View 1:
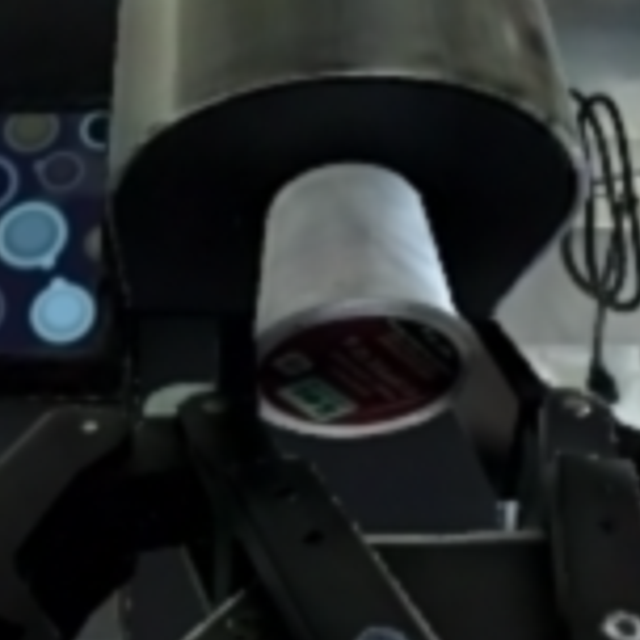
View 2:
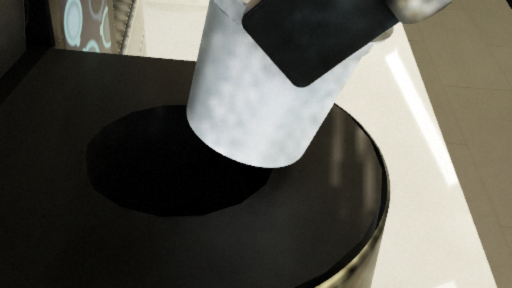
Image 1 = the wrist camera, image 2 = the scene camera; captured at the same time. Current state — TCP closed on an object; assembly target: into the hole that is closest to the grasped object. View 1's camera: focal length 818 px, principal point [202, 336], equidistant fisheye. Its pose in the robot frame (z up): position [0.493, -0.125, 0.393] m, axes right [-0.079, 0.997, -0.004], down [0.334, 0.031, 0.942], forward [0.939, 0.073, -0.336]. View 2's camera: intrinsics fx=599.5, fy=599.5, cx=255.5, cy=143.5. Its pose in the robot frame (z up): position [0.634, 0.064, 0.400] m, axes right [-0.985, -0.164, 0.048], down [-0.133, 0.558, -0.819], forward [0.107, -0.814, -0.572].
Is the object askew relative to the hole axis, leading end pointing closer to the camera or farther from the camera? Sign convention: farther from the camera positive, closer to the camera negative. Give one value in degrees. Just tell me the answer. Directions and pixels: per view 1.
16
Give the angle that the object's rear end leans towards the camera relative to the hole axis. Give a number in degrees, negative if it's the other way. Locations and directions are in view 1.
16
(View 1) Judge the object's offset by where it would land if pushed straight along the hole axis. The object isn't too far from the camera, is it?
No, it isn't.
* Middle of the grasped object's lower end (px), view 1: [344, 214]
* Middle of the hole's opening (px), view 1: [343, 221]
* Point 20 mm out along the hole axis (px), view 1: [348, 292]
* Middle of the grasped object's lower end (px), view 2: [244, 131]
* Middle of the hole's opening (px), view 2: [181, 154]
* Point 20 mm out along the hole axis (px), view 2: [179, 95]
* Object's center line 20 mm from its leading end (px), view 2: [267, 73]
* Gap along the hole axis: 8 mm
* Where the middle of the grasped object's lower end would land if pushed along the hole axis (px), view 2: [243, 153]
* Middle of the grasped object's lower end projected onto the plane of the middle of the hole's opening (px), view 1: [341, 185]
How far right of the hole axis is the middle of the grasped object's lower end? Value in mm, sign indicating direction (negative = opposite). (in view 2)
18
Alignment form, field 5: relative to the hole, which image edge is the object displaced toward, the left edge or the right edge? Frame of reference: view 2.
Right edge
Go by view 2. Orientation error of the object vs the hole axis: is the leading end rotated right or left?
Left
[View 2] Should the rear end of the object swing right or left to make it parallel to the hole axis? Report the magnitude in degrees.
Left, 16°
